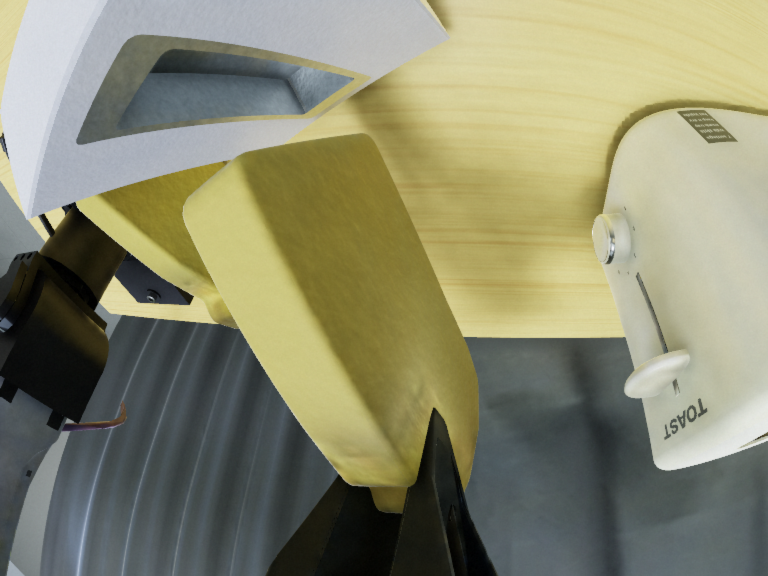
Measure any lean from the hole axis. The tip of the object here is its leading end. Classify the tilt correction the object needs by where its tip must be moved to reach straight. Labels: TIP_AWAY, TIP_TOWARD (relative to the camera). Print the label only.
TIP_AWAY

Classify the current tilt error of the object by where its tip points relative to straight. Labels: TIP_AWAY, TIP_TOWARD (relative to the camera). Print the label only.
TIP_TOWARD

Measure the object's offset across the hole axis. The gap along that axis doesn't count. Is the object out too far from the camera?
Yes

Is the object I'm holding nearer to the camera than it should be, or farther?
It's farther than it should be.

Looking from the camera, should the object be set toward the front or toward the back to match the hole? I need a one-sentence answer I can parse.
It should be set toward the front.
